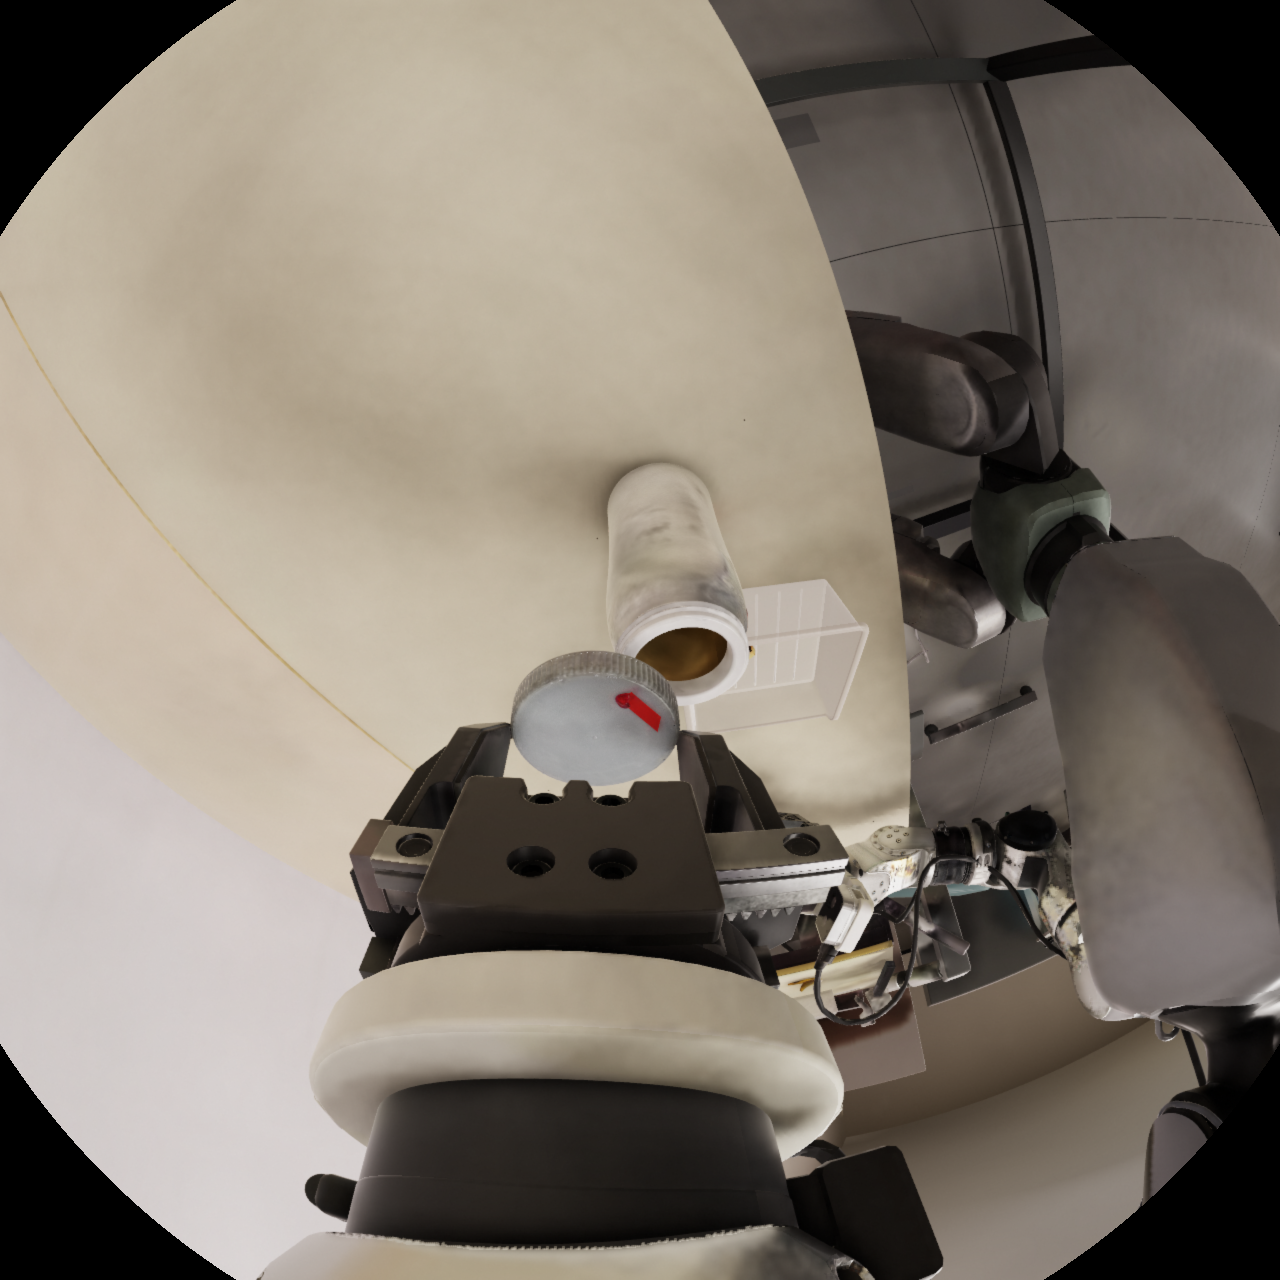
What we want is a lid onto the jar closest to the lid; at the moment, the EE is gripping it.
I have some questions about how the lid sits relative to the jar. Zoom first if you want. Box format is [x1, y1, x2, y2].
[220, 410, 790, 980]
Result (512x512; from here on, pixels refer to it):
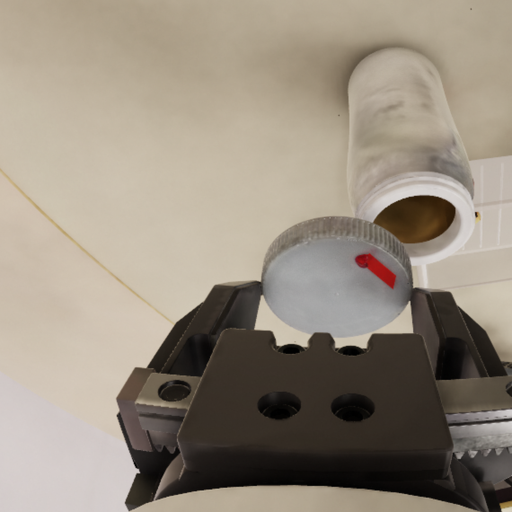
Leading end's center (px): (337, 273)
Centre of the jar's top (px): (416, 229)
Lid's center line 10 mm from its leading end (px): (336, 295)
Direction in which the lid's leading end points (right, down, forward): [-0.05, -0.60, 0.80]
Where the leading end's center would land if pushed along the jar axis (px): (337, 231)
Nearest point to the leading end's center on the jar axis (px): (422, 271)
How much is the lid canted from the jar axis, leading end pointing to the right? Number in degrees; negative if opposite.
-1
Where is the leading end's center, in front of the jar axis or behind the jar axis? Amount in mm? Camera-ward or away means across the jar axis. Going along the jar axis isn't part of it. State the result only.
In front, 1.7 mm
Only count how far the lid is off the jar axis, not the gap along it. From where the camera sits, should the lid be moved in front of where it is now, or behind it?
behind
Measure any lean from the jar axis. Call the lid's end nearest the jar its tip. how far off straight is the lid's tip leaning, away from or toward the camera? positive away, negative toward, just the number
+6°
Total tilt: 6°
